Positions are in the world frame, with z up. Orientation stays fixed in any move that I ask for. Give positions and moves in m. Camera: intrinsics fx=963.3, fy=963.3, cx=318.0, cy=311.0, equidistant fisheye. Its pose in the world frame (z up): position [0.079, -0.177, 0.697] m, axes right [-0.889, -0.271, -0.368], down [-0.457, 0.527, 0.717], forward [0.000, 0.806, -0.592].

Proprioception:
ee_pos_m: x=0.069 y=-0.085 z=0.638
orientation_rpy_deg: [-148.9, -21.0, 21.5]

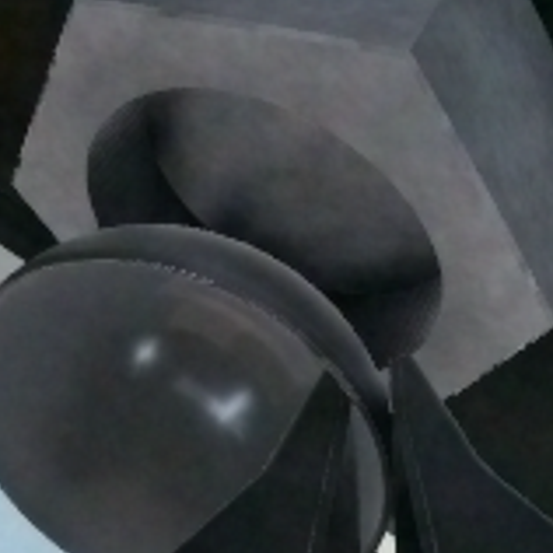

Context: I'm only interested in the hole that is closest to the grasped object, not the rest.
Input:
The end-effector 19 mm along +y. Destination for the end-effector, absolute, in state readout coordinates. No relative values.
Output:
x=0.069 y=-0.066 z=0.638
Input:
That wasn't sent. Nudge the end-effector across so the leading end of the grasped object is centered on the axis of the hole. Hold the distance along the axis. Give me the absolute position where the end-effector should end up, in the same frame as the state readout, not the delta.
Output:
x=0.071 y=-0.096 z=0.638
